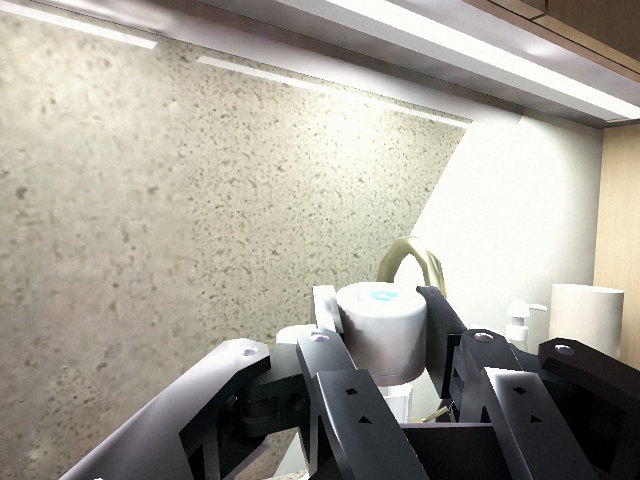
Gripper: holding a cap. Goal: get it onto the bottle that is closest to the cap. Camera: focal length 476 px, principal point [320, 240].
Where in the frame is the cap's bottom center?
[376, 360]
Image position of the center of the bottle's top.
[373, 384]
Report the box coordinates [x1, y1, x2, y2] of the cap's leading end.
[328, 338, 425, 387]
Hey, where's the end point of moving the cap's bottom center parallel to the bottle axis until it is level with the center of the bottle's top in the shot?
[374, 385]
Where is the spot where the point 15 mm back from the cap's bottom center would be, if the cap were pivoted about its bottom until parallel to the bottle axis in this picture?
[379, 316]
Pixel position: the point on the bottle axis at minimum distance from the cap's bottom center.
[375, 359]
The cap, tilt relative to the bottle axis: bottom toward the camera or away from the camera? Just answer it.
Away
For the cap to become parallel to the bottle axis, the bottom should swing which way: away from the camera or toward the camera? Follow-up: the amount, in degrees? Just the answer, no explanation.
Toward, 15 degrees
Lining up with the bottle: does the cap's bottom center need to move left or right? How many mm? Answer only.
0 mm
